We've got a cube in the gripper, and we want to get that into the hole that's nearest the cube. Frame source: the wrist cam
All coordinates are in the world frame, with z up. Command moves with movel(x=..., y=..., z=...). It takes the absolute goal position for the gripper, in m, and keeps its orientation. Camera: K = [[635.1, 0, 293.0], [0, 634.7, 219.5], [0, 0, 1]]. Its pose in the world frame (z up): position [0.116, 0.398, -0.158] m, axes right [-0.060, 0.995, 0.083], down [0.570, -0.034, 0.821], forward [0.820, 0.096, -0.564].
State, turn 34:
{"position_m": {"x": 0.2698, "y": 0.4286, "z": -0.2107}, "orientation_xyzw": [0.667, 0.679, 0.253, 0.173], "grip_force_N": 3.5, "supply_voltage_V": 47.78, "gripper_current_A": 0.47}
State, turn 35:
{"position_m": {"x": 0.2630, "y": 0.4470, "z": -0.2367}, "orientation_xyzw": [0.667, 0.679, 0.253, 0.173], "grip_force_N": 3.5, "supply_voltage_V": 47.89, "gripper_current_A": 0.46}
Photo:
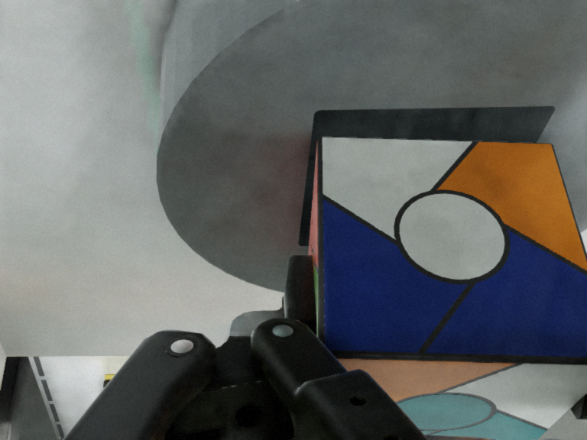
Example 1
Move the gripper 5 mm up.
movel(x=0.2630, y=0.4470, z=-0.2317)
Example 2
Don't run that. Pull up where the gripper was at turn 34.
{"x": 0.2698, "y": 0.4286, "z": -0.2107}
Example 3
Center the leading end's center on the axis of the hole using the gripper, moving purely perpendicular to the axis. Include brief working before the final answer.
Now at {"x": 0.2630, "y": 0.4470, "z": -0.2367}
Move by {"x": -0.0051, "y": -0.0011, "z": 0.0000}
x: 0.2630 - 0.0051 = 0.2579
y: 0.4470 - 0.0011 = 0.4459
z: -0.2367 + 0.0000 = -0.2367
Final answer: movel(x=0.2579, y=0.4459, z=-0.2367)
